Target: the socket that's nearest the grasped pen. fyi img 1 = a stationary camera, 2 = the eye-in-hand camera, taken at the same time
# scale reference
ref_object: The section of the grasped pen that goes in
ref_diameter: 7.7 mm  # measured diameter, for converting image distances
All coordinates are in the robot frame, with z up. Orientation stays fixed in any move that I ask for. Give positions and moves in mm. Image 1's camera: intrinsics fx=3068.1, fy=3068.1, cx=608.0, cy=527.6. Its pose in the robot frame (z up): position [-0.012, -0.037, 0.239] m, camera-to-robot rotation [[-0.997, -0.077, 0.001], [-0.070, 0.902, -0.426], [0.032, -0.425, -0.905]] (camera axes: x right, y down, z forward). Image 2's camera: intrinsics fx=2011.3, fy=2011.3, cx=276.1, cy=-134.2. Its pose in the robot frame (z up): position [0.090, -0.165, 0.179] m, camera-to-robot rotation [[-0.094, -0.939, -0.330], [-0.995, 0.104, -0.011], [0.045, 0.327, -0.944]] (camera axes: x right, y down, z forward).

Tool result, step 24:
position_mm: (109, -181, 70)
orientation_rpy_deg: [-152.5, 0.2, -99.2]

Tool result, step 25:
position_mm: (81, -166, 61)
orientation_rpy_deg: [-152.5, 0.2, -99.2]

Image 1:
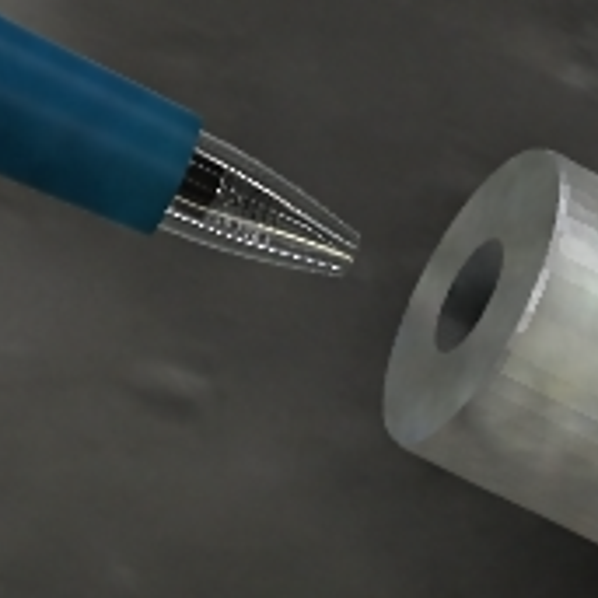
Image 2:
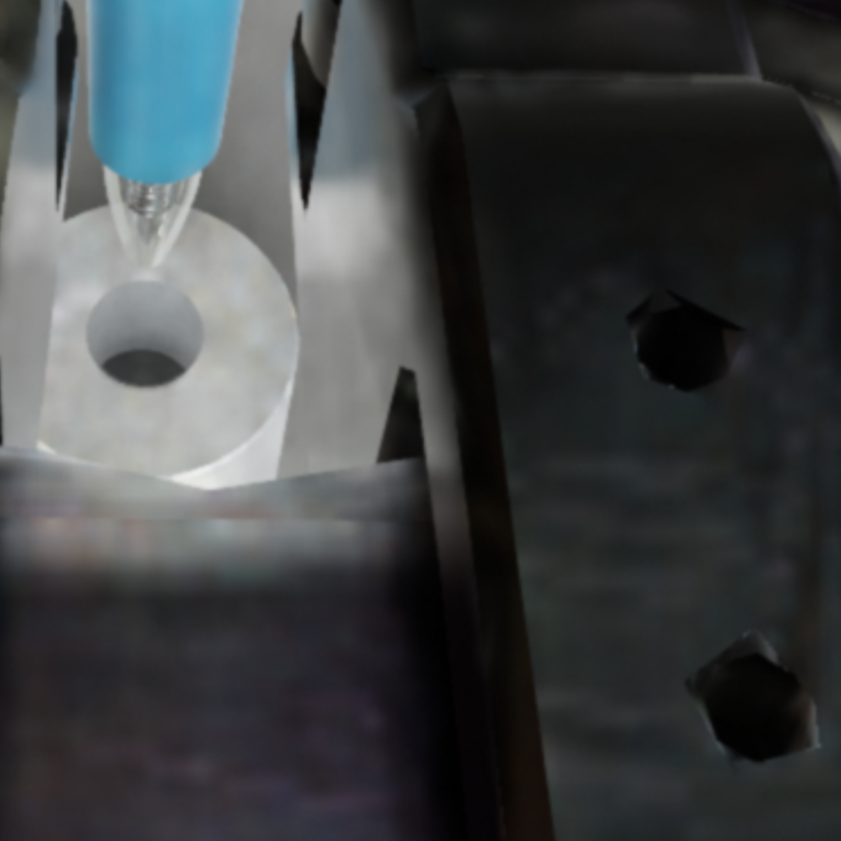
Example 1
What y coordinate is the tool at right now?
-166

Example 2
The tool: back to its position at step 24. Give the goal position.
(109, -181, 70)
